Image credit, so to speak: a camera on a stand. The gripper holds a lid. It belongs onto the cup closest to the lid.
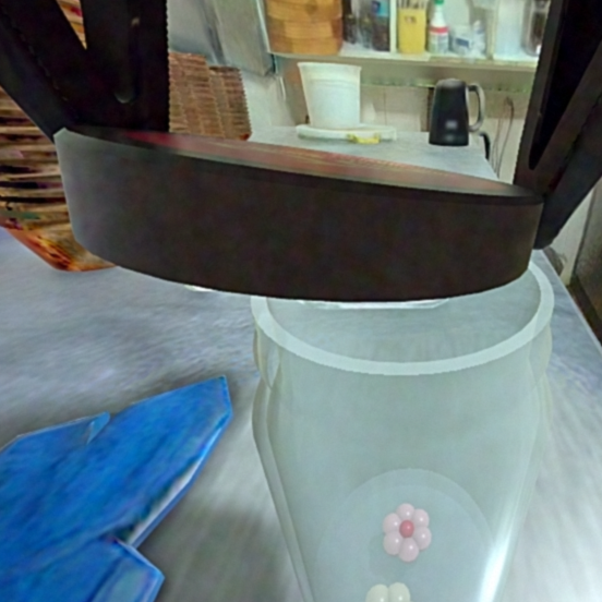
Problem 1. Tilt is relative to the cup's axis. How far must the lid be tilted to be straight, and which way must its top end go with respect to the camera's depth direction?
7 degrees, top end toward the camera
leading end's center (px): (340, 224)
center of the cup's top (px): (408, 274)
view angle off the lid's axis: 78°
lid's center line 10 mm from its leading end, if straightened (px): (335, 170)
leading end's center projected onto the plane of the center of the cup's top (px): (345, 276)
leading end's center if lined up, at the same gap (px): (408, 223)
